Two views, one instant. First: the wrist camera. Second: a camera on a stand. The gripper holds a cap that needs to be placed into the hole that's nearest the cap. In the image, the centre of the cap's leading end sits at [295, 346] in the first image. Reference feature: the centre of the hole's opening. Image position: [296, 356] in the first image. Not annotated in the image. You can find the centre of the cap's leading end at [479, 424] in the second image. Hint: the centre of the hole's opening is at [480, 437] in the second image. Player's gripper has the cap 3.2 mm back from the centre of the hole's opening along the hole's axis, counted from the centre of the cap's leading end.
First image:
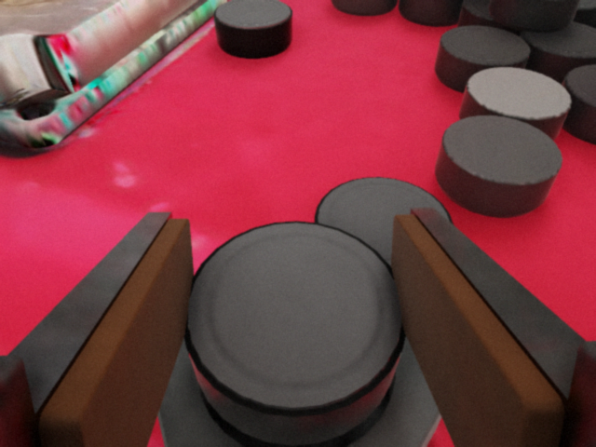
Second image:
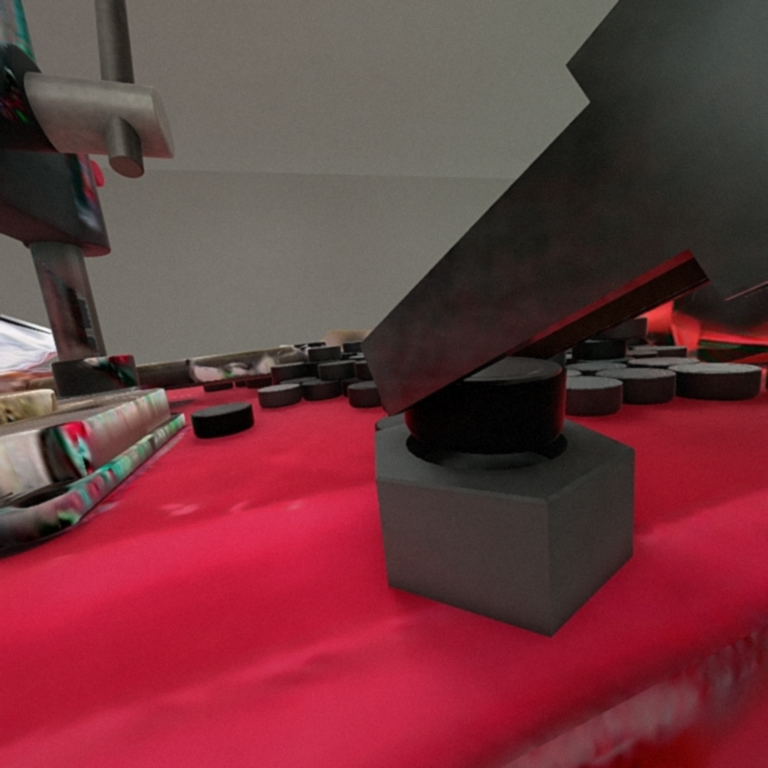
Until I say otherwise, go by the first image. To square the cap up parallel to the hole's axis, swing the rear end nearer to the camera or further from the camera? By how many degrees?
Further, 4°
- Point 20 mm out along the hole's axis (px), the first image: [296, 287]
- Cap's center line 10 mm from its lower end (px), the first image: [295, 316]
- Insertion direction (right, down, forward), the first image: [0.00, 0.71, 0.71]
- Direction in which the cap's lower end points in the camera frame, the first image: [0.00, 0.66, 0.75]
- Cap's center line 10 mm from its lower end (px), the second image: [478, 383]
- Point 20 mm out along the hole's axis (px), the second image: [475, 353]
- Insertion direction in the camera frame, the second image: [0.10, 0.98, 0.16]
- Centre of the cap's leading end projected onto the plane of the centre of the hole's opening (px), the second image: [479, 437]
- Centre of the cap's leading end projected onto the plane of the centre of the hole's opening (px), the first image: [295, 355]

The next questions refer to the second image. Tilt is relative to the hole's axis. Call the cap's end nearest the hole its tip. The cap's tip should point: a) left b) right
b

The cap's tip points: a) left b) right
a
